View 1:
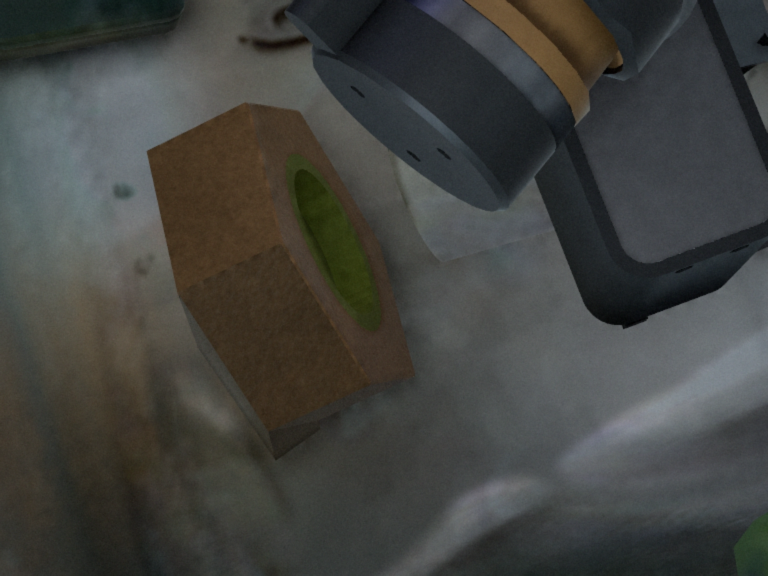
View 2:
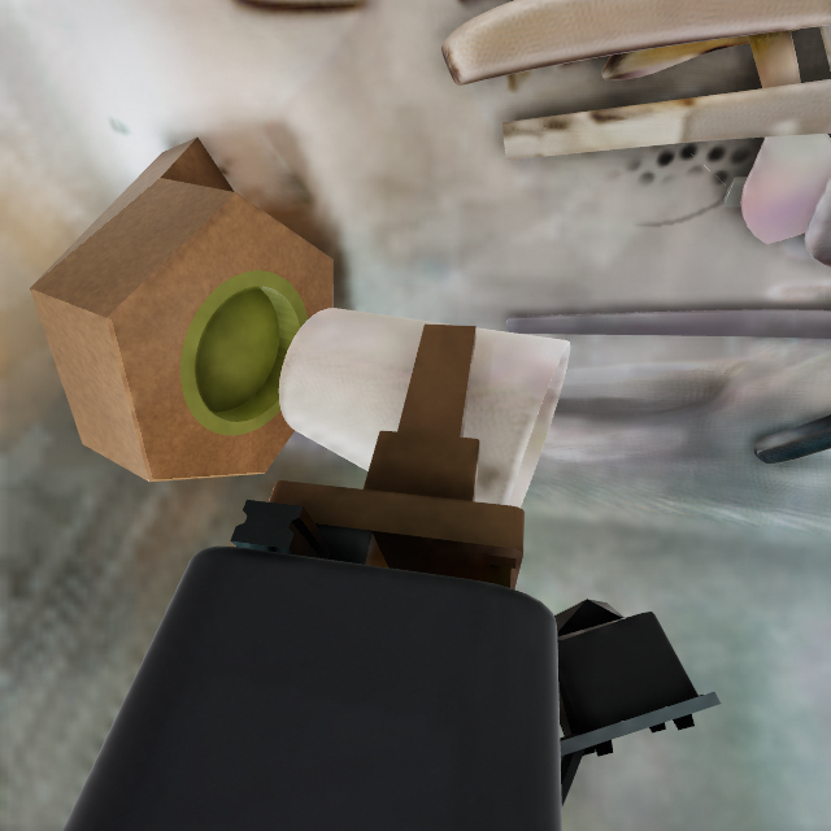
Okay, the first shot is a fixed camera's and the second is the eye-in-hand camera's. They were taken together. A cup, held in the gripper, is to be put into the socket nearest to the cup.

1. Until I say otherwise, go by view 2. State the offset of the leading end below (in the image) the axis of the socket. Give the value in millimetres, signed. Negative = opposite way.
-3
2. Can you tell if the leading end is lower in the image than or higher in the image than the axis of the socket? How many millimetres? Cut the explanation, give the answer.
higher, 3 mm
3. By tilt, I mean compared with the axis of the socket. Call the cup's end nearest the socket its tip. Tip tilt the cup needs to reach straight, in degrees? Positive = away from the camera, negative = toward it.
+3°
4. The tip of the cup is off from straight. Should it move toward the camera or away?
away
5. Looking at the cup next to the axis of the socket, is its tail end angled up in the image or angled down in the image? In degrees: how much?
up, 1°
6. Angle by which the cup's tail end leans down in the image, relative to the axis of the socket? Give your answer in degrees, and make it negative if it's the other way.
-1
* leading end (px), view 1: (416, 198)
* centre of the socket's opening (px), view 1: (334, 241)
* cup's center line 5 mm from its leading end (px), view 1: (431, 191)
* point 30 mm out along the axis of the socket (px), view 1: (417, 201)
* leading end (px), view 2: (320, 371)
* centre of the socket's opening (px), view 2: (254, 356)
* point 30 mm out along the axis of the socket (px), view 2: (319, 380)
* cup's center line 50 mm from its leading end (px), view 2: (454, 416)
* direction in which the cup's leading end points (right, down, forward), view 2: [-0.89, -0.31, 0.33]
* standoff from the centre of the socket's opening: 29 mm
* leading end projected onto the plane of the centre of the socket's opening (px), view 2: (256, 348)
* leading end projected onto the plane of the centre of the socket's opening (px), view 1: (334, 237)
